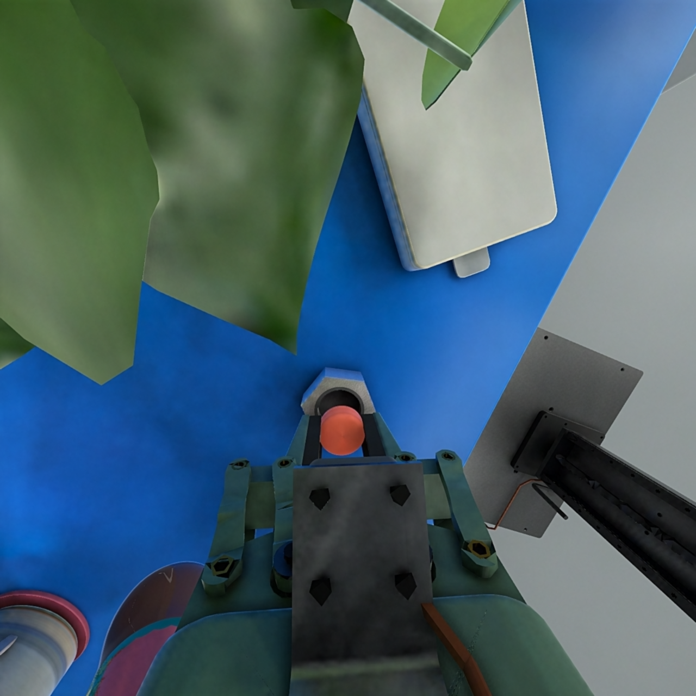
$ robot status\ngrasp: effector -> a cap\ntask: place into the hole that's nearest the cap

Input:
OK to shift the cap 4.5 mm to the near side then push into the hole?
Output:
Yes. It's already straight, so go ahead.
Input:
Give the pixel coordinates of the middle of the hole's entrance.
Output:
(339, 410)
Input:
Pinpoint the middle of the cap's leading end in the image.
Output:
(341, 424)
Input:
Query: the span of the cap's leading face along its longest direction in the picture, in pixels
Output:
42 px
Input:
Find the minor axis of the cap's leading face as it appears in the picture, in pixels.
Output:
39 px
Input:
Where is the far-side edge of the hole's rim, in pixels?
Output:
(341, 430)
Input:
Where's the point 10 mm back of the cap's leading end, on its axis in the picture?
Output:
(341, 432)
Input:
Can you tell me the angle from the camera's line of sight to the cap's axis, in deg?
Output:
27.3°
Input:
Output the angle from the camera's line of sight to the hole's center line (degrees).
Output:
25.5°
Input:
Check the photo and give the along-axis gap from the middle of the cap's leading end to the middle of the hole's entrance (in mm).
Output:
11.3 mm
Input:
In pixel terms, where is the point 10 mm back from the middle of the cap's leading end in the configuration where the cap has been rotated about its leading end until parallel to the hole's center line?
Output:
(341, 432)
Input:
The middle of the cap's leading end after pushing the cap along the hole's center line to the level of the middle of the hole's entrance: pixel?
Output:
(340, 416)
